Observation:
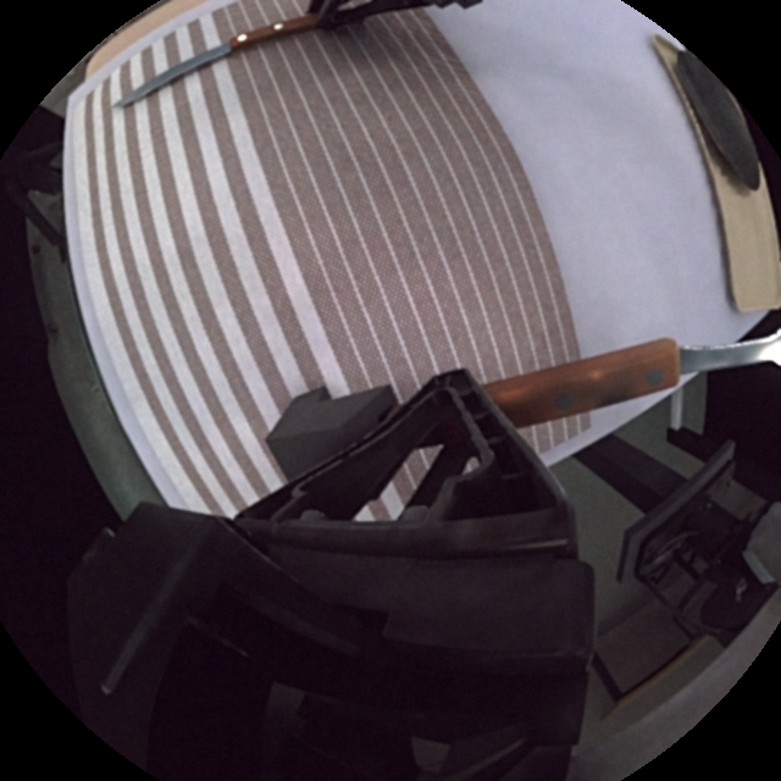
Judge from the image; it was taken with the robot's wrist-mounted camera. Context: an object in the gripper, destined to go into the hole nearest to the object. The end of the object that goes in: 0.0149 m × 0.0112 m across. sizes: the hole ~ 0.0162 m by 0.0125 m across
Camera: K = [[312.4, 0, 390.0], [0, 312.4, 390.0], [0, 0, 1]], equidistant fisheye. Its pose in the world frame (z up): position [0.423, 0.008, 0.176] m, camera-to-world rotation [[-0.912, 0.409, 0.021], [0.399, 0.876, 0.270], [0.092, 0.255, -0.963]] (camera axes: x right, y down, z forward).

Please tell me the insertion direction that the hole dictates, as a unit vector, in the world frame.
[0.84, 0.00, -0.55]
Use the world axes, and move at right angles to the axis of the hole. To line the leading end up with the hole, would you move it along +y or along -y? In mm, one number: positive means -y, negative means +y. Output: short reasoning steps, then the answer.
Move toward the bottom of the picture ≈ 0.1 mm, along [0.25, 0.89, 0.38]
Move to the far side ≈ 1.7 mm, along [-0.49, 0.46, -0.74]
y: 0.1 × 0.89 + 1.7 × 0.46 = 0.9 mm
Answer: -0.9
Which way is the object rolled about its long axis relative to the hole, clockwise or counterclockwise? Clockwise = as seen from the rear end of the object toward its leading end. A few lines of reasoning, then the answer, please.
Across its leading end, its midline runs from (387, 414) to (405, 442)
Matched to the hole, that would run from (388, 412) to (403, 445)
So it's rolled about 12° counterclockwise
Answer: counterclockwise
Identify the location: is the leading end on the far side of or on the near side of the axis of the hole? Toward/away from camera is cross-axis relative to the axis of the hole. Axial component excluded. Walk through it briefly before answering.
Leading end at (396, 428), hole at (393, 429)
Gap along the axis ≈ 2.6 mm
Pushed straight in, it lands at (390, 429)
Its miss has a component of 2.6 px to the near side
Scale that way ≈ 1.52 px/mm
Offset = 2.6 / 1.52 = 1.7 mm
Answer: near side
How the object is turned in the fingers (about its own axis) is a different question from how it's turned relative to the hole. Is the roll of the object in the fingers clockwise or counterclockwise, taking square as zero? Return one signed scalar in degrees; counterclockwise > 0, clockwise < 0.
-2
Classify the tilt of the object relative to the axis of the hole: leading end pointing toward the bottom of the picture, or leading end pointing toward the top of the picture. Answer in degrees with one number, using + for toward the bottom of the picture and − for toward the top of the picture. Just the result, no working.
+1
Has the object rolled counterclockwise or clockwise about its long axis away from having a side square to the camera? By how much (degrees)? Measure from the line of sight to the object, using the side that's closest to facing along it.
counterclockwise, 35°
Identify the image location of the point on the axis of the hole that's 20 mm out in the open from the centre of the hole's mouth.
(441, 421)
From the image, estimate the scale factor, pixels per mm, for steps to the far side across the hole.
1.5
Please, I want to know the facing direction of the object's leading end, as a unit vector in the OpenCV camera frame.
[-0.81, 0.22, 0.54]
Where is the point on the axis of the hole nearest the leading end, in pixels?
(399, 428)
